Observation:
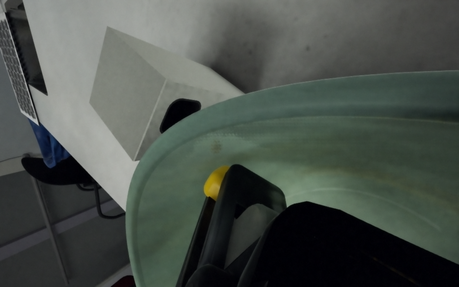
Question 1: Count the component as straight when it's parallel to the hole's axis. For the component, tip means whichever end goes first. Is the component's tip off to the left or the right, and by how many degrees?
The left, 6°
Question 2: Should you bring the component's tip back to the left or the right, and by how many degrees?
The right, 6°
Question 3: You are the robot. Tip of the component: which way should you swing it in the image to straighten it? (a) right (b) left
a
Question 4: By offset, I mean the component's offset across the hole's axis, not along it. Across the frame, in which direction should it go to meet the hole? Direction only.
right
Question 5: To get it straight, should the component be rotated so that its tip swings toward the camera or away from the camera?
Away from the camera
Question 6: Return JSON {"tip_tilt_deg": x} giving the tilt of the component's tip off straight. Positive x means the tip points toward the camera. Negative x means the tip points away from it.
{"tip_tilt_deg": 8}
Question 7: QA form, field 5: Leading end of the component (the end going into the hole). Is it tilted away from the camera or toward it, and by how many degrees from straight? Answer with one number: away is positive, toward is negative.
-8°
